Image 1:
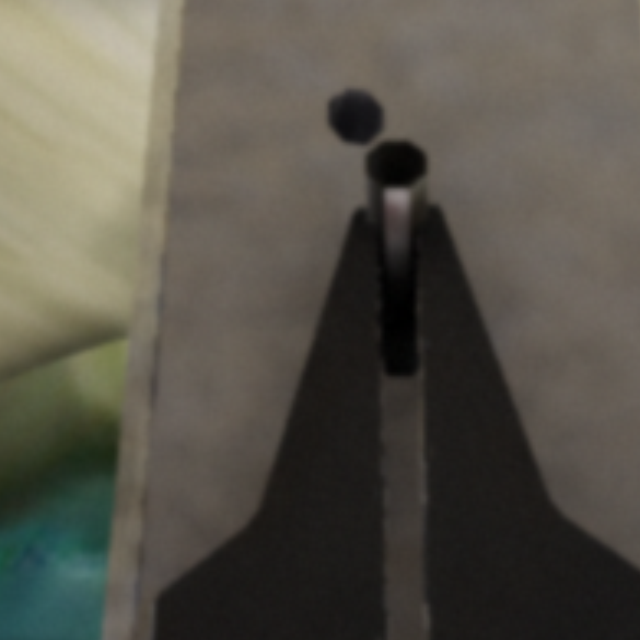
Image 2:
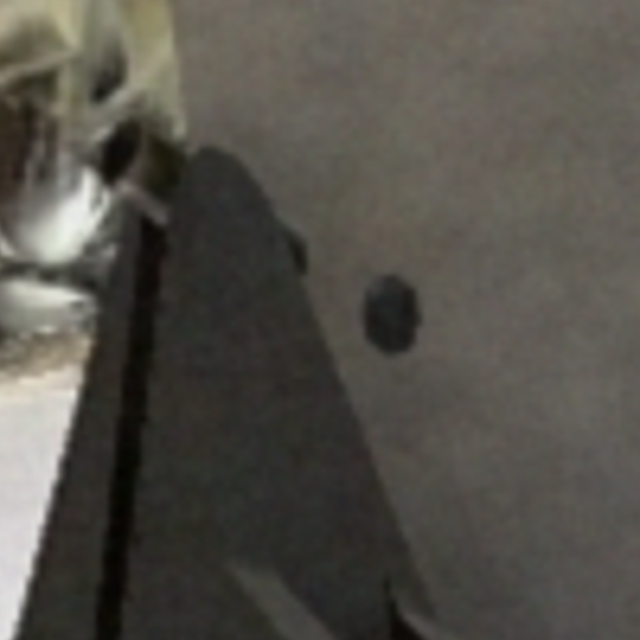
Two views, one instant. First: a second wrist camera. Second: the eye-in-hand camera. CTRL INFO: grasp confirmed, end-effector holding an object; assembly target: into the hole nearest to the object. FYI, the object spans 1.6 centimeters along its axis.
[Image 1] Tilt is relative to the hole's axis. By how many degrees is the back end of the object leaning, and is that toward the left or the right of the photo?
16.2°, toward the left.

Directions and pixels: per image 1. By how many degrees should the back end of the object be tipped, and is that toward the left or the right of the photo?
16.2°, toward the right.

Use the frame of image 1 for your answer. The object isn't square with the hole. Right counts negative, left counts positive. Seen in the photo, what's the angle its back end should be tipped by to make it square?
-16.2°

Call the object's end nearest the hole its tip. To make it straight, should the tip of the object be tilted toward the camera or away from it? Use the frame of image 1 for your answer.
The tip should be tilted 12.1° away from the camera.
